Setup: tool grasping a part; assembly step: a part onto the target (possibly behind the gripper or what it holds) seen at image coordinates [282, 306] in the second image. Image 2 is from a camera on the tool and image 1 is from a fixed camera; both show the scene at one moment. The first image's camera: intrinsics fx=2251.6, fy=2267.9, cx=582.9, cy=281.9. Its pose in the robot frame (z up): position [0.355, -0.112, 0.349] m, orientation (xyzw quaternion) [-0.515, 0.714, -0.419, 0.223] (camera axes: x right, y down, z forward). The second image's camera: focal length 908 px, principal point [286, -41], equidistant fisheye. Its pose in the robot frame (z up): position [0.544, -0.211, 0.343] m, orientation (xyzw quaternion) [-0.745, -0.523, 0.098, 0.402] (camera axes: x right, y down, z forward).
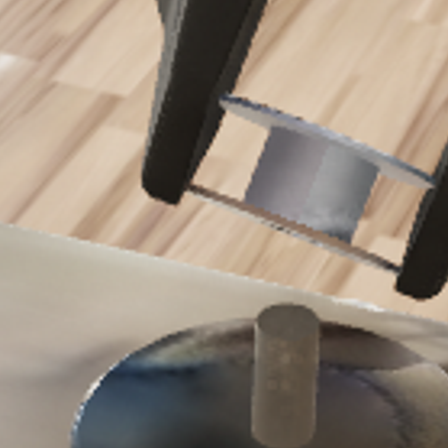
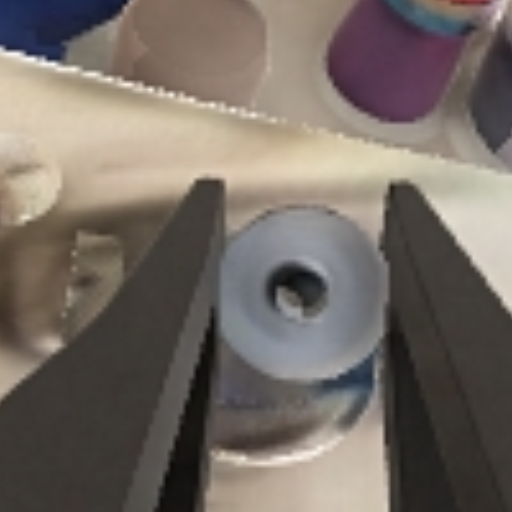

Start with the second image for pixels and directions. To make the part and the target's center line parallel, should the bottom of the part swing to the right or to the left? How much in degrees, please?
Left, 13°
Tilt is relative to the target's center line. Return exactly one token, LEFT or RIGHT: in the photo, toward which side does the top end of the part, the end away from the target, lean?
LEFT
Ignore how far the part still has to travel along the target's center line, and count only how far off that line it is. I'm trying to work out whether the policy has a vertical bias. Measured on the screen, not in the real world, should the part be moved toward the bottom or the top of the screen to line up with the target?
Top
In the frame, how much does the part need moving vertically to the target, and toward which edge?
1 mm, toward the top edge
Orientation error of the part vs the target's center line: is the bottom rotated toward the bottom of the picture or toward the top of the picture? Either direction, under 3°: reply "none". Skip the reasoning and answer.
Up
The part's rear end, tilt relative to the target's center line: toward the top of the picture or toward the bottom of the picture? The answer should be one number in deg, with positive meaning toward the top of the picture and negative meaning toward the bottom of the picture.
-35
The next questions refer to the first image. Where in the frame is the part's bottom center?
[292, 233]
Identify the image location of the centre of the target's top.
[288, 321]
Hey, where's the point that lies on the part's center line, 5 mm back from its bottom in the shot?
[313, 179]
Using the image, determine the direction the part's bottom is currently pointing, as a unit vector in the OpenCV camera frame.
[-0.36, 0.93, -0.05]
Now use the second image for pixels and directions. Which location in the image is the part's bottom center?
[302, 285]
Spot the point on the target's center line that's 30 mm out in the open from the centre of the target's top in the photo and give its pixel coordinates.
[357, 193]
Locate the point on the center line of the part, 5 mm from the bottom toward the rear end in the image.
[302, 291]
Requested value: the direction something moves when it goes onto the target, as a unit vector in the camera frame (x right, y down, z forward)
[-0.27, 0.70, 0.66]
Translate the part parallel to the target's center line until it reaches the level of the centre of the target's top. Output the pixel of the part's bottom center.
[283, 311]
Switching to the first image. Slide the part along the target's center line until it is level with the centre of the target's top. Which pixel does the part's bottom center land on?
[288, 315]
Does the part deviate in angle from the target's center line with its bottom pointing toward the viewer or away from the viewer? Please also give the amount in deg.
Toward, 34°
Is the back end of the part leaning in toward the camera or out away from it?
away
